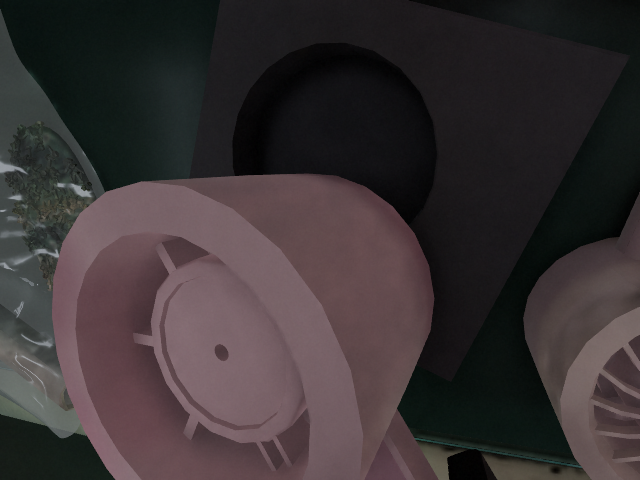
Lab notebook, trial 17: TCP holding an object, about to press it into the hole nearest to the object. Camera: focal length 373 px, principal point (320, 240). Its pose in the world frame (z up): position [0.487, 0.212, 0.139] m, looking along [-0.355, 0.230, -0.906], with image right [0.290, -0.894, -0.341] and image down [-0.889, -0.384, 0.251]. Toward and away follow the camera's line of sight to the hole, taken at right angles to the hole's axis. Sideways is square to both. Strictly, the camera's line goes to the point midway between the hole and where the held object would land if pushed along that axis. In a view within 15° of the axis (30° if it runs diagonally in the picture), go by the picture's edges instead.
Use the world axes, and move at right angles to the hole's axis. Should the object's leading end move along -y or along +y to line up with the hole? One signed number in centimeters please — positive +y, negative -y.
1.5

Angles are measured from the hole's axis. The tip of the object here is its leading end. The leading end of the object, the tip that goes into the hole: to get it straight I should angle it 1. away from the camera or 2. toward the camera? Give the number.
1

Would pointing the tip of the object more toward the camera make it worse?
Yes

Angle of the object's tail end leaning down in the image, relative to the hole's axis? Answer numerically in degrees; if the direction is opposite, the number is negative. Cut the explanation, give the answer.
-6

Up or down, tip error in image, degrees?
Down 6°

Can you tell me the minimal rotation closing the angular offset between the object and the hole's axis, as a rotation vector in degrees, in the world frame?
[7, -1, 0]

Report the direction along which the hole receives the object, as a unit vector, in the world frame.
[0.00, 0.00, -1.00]

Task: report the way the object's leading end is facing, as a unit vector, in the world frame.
[-0.02, -0.13, -0.99]

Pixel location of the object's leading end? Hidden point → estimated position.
(316, 289)

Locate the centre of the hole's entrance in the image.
(324, 161)

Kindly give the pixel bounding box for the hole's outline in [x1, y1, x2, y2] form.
[232, 42, 437, 263]

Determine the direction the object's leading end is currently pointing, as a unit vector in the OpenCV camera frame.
[0.45, -0.19, 0.88]

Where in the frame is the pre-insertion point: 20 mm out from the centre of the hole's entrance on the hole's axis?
(298, 165)

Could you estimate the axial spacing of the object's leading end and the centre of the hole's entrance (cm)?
2.1 cm

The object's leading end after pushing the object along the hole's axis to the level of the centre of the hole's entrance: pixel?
(340, 264)

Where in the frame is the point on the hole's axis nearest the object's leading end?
(296, 166)

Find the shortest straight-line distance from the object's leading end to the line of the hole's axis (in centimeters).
3.2 cm
